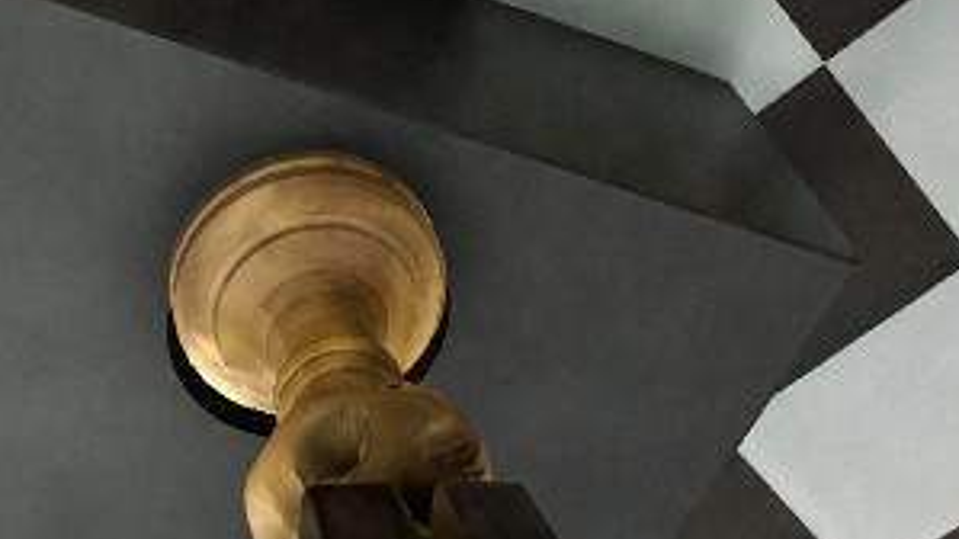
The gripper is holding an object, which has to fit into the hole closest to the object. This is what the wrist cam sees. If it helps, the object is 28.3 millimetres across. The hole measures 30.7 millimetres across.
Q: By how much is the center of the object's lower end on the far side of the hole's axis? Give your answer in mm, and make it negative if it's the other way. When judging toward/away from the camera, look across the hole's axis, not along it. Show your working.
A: Leading end at x=301, y=269, hole at x=308, y=321
Gap along the axis ≈ 0.7 mm
Pushed straight in, it lands at x=300, y=266
Its miss has a component of 55.4 px towards the camera
Scale that way ≈ 7.95 px/mm
Offset = 55.4 / 7.95 = 7.0 mm
Final answer: -7.0
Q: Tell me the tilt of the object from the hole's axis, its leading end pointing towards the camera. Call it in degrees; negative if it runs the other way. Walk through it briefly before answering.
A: If it were straight, the object would be seen about 31° from end-on
It's seen about 29° from end-on
Its tail end leans 31 - 29 = 2° towards the camera, so its leading end points away from the camera
Final answer: -2
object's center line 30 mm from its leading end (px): x=347, y=419
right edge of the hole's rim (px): x=448, y=279
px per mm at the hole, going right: 9.4
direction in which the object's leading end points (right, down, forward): [-0.03, -0.57, 0.82]
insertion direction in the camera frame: [-0.04, -0.59, 0.80]
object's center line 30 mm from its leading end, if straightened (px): x=348, y=428
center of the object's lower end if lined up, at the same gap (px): x=309, y=325
